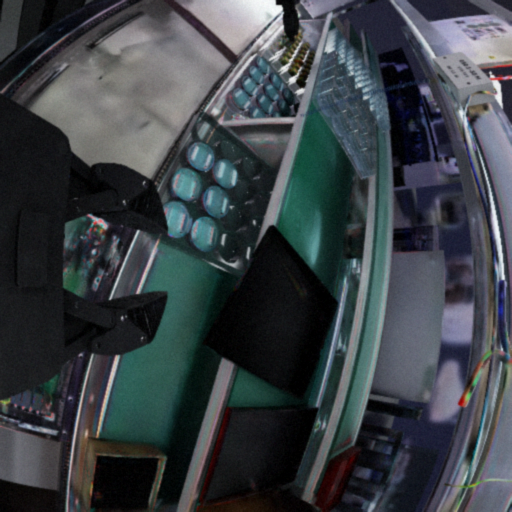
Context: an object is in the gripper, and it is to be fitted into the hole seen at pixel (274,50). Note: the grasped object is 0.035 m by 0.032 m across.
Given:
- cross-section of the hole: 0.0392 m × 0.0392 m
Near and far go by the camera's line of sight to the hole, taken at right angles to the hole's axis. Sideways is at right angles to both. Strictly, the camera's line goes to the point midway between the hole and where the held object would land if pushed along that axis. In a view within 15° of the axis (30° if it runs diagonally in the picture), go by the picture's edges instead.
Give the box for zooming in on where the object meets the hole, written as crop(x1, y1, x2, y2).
crop(250, 0, 350, 100)
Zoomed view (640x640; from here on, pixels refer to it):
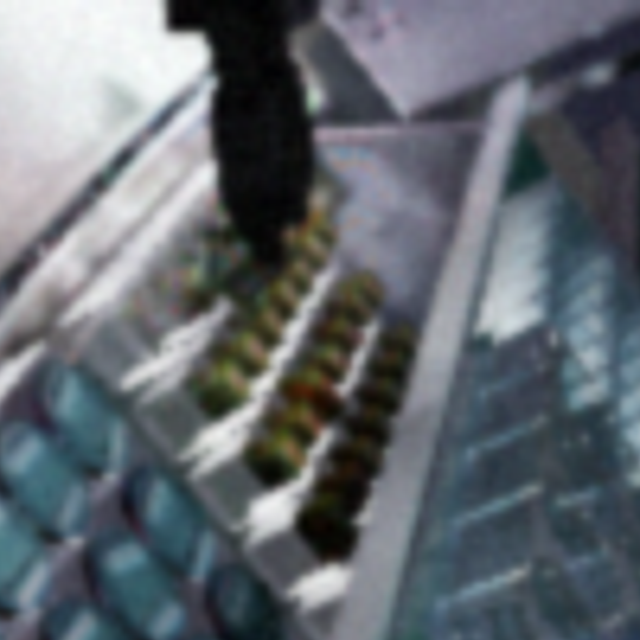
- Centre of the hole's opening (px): [153, 326]
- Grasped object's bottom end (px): [219, 295]
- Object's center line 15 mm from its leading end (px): [237, 277]
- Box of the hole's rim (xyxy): [118, 284, 187, 369]
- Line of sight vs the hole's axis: 66 degrees
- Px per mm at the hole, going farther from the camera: 0.8
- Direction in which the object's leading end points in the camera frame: [-0.55, 0.14, 0.82]
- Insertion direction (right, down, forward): [-0.73, 0.04, 0.68]
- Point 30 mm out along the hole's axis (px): [201, 299]
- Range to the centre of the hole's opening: 89.4 cm
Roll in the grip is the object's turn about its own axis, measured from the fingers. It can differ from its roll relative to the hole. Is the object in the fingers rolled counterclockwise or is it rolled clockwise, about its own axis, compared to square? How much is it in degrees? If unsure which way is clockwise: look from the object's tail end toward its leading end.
Unclear from this view: probably between 7 degrees clockwise and 38 degrees counterclockwise. A closer look or another angle would help.
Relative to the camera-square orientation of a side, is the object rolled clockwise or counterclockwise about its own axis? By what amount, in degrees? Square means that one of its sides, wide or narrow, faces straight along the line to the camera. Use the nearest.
Hard to tell from this view: somewhere between 12 degrees clockwise and 33 degrees counterclockwise. I'd look again from closer, or from another side.
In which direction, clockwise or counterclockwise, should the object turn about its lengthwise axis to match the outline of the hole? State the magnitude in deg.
Hard to tell from this view: probably between 23 degrees clockwise and 22 degrees counterclockwise. A closer look or another angle would help.
